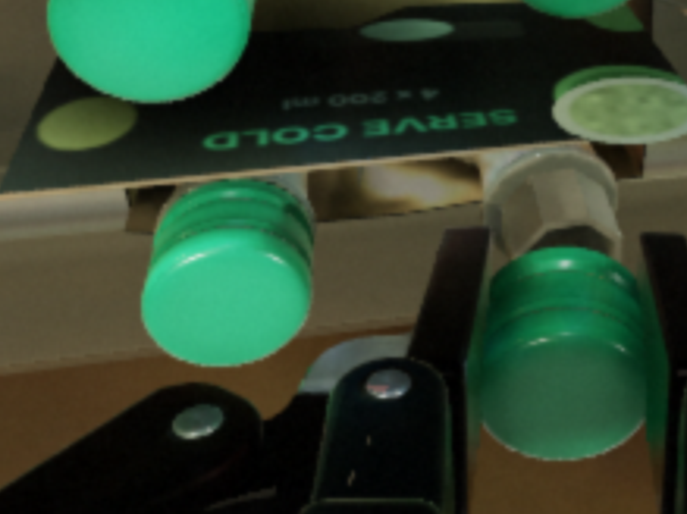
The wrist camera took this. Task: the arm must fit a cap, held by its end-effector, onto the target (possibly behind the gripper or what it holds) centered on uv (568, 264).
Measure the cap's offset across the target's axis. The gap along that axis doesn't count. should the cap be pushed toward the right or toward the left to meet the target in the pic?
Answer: toward the right
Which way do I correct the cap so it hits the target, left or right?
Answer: right
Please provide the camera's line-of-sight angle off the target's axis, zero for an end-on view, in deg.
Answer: 43.7°
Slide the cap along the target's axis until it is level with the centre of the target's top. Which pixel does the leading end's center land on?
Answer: (541, 234)
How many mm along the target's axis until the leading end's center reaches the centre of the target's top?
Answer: 17.2 mm
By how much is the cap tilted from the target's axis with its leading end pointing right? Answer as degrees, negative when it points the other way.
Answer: +12.0
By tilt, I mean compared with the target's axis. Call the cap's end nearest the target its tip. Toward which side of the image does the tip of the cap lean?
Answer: Right
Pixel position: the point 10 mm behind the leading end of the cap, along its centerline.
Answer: (562, 361)
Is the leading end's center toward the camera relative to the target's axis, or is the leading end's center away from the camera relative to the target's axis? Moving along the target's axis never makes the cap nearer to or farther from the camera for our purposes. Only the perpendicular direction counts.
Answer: toward
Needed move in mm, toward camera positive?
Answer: -8.3 mm
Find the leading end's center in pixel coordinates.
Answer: (562, 308)
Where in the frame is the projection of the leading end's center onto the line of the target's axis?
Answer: (591, 340)
